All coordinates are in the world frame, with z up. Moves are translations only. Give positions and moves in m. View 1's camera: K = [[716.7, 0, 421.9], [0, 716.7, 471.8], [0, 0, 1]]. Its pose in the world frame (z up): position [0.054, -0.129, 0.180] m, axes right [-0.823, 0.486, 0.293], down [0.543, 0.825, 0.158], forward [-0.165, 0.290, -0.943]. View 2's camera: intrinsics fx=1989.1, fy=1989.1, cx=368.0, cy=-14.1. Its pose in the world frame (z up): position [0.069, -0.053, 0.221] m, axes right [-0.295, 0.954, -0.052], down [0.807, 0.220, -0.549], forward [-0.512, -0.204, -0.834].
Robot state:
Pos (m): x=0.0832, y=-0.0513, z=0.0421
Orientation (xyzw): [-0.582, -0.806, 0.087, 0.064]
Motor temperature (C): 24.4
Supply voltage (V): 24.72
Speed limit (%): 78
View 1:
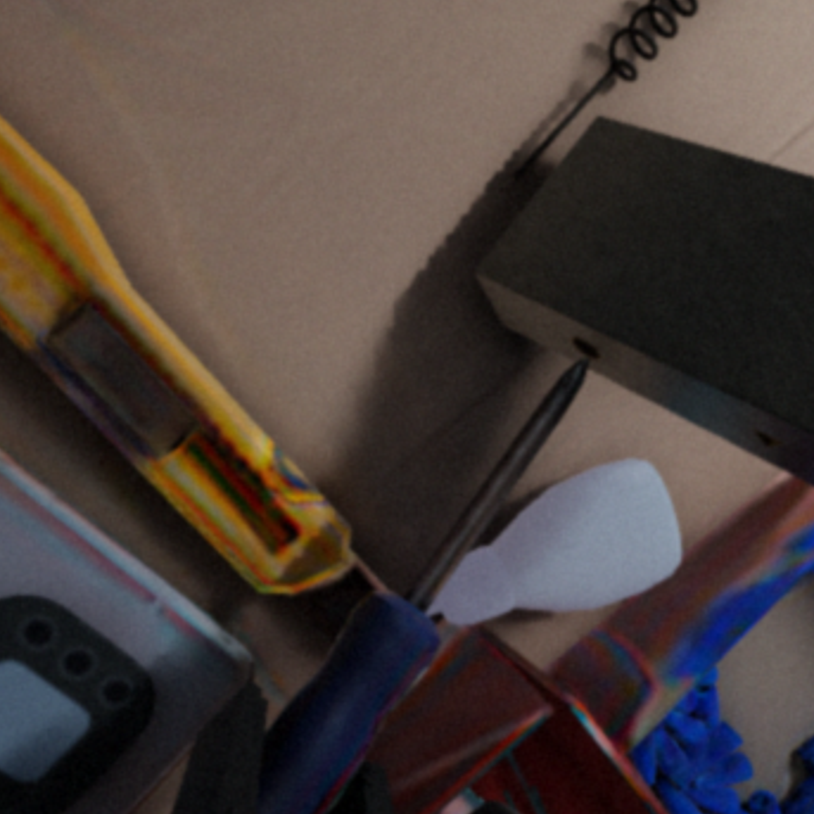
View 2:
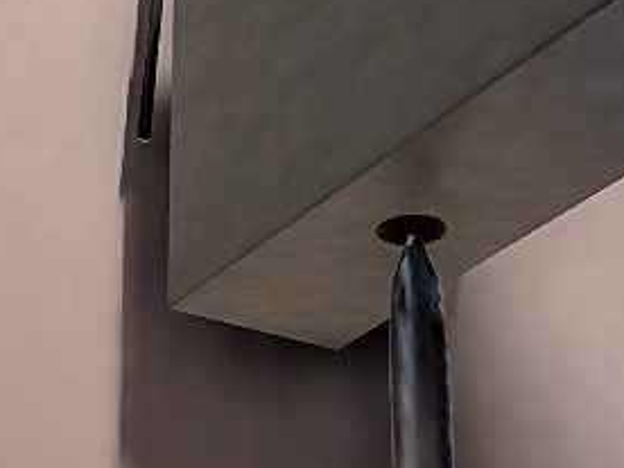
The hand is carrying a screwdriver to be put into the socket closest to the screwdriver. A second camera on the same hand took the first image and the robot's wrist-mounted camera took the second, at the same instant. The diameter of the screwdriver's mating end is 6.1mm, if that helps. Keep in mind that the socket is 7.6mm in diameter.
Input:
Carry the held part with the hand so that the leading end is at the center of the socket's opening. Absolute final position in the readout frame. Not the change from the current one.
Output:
x=0.0811, y=-0.0523, z=0.0388
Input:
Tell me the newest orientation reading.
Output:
[-0.582, -0.806, 0.087, 0.064]
